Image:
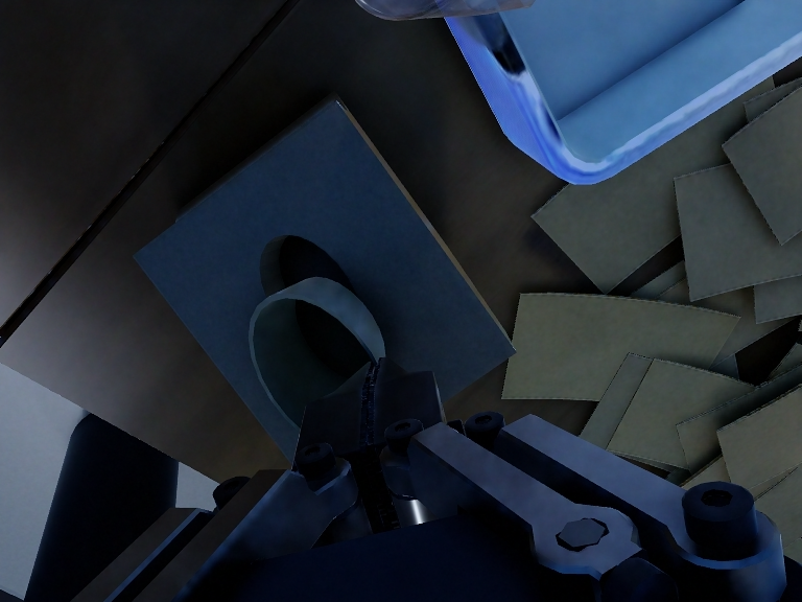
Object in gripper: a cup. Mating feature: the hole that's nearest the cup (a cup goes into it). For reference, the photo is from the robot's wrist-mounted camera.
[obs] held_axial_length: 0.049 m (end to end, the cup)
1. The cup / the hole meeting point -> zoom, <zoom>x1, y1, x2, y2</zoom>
<zoom>240, 170, 540, 470</zoom>
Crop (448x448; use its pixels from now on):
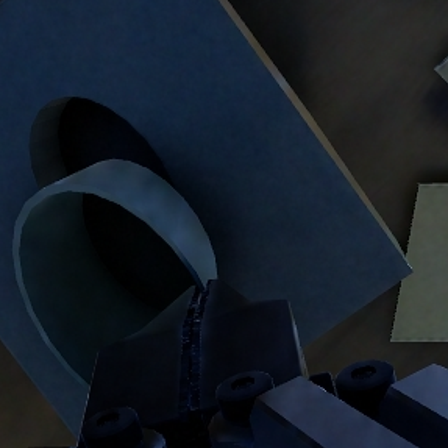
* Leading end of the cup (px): (148, 238)
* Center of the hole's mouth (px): (106, 187)
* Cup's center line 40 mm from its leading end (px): (125, 295)
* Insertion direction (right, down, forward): [0.04, -0.14, 0.99]
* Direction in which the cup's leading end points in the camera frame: [0.02, -0.20, 0.98]

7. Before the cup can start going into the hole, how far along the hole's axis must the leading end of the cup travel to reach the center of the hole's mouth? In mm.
Can't tell exactly when looking along the axis: probably 0 to 17 mm. A side view would help.
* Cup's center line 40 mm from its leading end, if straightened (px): (118, 281)
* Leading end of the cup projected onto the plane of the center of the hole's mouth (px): (154, 230)

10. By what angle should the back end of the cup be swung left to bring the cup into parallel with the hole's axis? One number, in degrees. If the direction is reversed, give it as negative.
1.6

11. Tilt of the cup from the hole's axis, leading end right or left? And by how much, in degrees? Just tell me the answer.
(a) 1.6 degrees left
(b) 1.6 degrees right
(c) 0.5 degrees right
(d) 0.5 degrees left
a

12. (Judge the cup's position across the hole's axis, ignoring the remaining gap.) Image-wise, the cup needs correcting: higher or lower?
Higher

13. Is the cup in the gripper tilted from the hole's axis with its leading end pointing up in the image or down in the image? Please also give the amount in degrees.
Up, 3.2 degrees

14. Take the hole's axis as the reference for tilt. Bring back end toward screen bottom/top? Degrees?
Toward screen top, 3.2°

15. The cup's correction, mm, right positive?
-9.9 mm

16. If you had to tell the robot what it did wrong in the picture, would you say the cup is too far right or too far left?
I'd say it's too far right.
